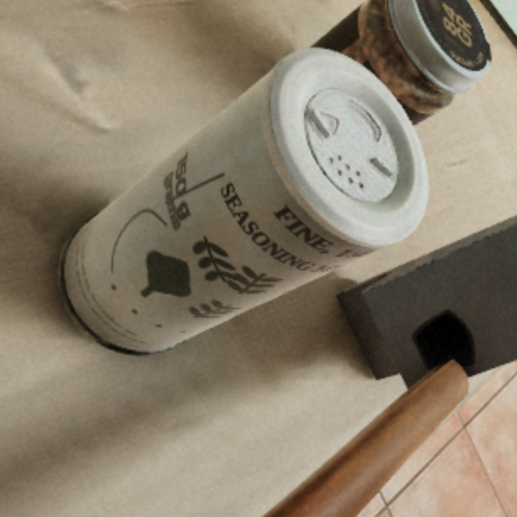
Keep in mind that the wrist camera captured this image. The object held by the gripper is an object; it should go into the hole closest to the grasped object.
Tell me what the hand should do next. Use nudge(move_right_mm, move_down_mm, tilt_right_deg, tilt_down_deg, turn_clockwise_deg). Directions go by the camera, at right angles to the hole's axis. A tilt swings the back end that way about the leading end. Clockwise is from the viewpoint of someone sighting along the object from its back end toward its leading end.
nudge(-3.1, -11.1, 11, -4, 0)
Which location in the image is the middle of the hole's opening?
(444, 343)
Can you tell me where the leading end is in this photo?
(450, 378)
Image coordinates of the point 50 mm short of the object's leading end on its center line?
(369, 453)
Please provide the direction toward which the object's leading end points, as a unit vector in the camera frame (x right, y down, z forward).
[0.49, -0.21, 0.84]
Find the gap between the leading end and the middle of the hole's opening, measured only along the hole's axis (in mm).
2.9 mm
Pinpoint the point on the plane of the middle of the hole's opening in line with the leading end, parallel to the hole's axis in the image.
(453, 375)
